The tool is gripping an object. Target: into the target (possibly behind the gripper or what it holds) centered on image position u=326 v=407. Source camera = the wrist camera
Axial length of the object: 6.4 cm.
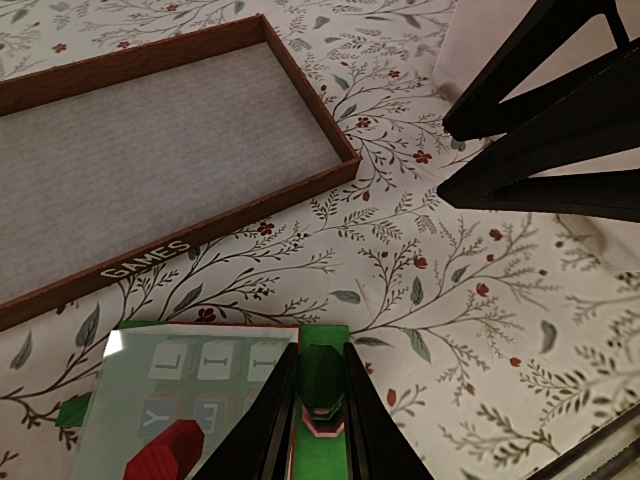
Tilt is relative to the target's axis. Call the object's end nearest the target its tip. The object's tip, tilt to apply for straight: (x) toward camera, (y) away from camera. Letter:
x
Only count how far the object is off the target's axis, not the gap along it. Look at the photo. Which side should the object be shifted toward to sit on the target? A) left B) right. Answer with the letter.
B
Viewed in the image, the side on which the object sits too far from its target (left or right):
Left
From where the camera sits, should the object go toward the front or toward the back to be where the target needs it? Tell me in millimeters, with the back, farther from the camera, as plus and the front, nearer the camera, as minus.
+11.4 mm
